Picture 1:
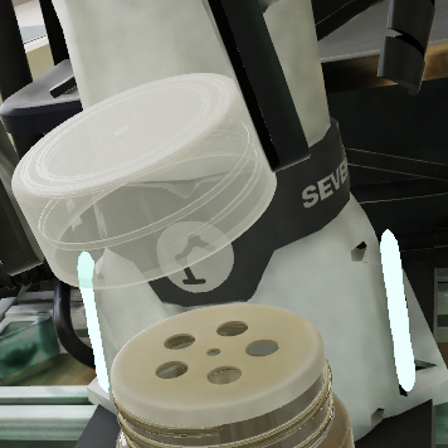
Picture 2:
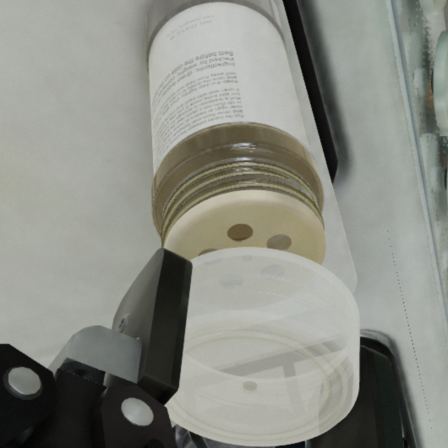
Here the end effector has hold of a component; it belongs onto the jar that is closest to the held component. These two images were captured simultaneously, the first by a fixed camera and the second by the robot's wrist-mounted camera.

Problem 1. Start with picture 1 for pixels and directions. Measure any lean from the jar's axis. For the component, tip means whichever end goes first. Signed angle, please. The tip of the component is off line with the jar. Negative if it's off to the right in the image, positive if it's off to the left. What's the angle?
-9.8°
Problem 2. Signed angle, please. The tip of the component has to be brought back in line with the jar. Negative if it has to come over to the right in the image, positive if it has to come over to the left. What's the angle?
9.8°
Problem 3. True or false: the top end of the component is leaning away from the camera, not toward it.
False
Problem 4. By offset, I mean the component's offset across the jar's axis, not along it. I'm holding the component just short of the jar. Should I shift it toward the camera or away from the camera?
I should shift it toward the camera.
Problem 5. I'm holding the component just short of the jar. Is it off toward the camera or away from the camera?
It's off away from the camera.
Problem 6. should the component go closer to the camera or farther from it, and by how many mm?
closer to the camera, 6.5 mm
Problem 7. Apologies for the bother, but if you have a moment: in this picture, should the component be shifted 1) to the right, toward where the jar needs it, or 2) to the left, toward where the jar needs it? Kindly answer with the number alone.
1
